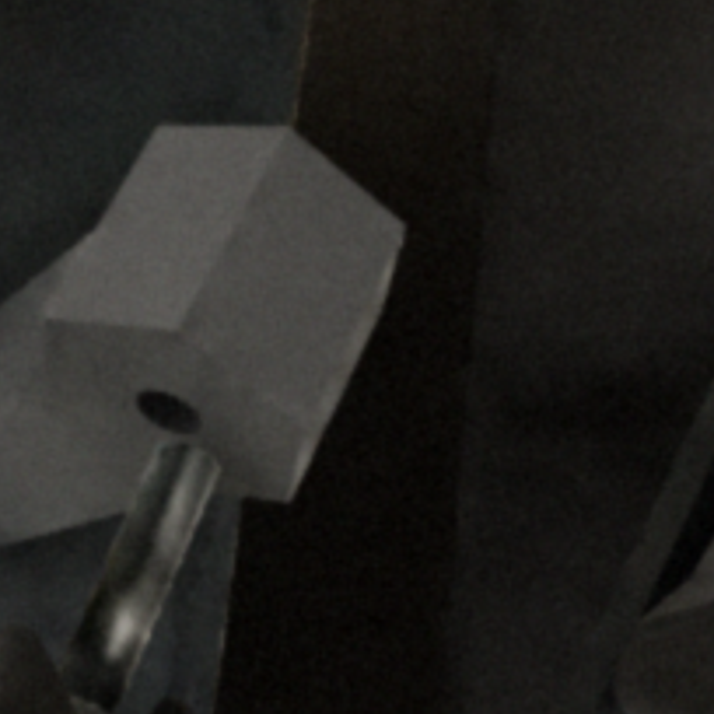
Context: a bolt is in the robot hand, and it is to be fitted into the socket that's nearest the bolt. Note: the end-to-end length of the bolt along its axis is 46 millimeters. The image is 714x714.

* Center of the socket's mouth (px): (169, 412)
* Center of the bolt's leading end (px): (189, 455)
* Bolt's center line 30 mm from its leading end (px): (88, 687)
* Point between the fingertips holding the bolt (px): (70, 705)
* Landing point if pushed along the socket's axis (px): (203, 429)
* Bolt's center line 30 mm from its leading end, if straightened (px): (75, 674)
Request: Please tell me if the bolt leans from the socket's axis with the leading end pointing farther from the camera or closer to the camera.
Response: Closer
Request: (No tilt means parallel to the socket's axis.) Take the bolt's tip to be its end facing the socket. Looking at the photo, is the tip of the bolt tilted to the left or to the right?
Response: To the left.
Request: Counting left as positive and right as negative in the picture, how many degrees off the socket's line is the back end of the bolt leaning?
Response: -4°
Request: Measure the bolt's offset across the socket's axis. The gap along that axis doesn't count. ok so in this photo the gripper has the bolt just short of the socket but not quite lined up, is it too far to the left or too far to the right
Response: too far to the right
